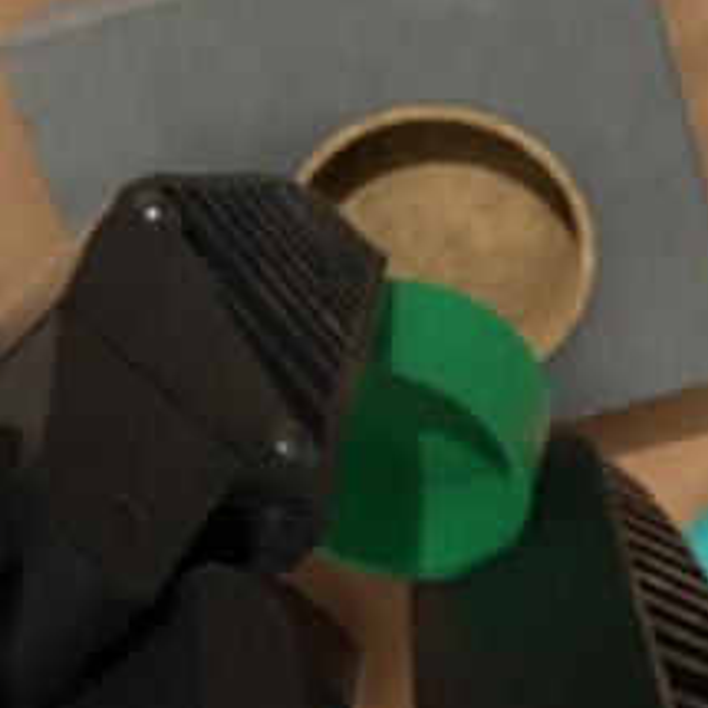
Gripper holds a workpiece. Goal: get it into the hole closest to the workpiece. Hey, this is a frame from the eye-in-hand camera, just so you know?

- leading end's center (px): [413, 385]
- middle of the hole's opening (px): [434, 257]
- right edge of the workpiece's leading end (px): [551, 414]
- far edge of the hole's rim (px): [417, 384]
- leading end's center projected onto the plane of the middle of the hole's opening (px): [418, 353]
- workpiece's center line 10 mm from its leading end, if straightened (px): [407, 432]
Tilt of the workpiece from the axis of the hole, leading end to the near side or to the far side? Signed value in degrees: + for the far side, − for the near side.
-11
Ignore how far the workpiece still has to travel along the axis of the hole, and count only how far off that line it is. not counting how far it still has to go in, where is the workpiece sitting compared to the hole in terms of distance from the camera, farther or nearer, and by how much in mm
farther, 12.2 mm
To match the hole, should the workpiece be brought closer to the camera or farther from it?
Closer
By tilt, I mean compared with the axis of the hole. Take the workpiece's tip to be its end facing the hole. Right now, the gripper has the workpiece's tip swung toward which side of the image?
Right
